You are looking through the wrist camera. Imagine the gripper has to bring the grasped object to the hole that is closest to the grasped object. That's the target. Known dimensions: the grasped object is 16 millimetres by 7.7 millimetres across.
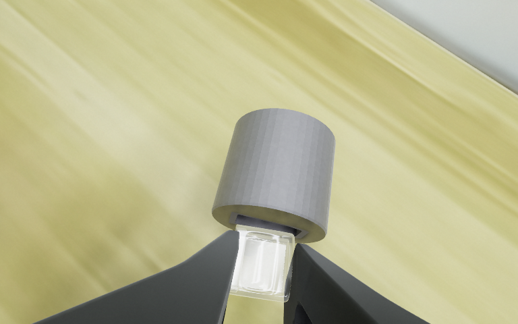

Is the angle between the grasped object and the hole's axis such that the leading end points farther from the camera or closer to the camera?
Closer

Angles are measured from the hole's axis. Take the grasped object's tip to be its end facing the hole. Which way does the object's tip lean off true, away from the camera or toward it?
Toward

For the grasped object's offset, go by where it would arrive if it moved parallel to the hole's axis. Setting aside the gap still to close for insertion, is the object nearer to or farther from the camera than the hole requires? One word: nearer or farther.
nearer

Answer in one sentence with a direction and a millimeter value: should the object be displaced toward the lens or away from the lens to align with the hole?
It should be displaced 1.5 mm away from the lens.

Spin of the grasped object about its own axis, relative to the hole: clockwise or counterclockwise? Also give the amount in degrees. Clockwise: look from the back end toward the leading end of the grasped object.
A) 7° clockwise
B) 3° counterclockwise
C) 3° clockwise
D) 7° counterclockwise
D

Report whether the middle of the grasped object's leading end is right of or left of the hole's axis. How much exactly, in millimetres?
0.4 mm left

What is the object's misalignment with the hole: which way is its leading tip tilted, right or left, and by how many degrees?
Left, 3 degrees
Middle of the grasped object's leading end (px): (265, 230)
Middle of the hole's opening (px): (267, 226)
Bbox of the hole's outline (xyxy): [235, 215, 301, 236]
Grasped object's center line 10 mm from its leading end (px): (260, 269)
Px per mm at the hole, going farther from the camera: 1.0
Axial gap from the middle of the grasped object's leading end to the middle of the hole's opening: 1.7 mm
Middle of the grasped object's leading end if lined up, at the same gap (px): (266, 232)
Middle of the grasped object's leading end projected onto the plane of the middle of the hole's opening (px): (266, 224)
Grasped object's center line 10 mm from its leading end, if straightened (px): (258, 269)
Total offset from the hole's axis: 1.6 mm
